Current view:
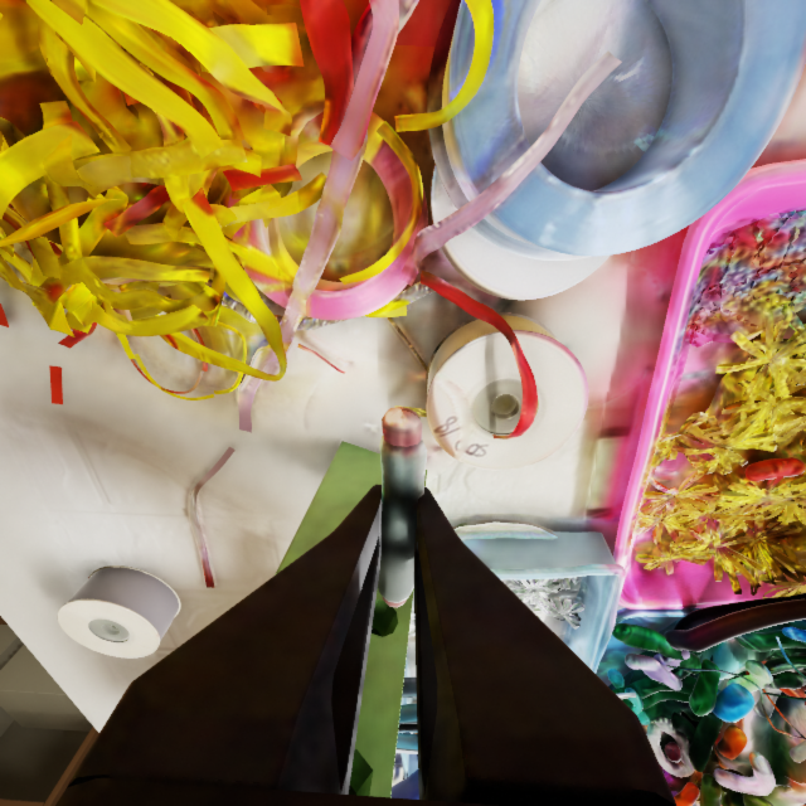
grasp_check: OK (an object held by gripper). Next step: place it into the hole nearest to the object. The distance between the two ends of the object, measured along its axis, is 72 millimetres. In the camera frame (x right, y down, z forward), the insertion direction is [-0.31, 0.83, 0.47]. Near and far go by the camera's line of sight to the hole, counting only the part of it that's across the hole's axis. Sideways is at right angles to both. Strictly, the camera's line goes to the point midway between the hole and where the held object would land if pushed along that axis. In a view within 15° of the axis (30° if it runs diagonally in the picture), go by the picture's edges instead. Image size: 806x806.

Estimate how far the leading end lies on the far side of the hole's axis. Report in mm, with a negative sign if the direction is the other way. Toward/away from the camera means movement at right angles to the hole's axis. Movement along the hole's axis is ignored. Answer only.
+0.8
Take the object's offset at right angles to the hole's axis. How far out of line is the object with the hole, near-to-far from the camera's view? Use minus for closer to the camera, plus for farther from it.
+0.8 mm
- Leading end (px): (394, 600)
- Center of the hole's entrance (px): (380, 617)
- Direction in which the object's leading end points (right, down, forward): [-0.04, 0.89, 0.45]
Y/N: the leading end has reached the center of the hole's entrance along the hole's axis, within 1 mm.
No
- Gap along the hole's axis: 10.8 mm
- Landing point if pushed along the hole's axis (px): (385, 618)
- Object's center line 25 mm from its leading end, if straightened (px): (419, 552)
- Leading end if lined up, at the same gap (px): (389, 599)
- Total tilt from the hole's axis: 15.8°
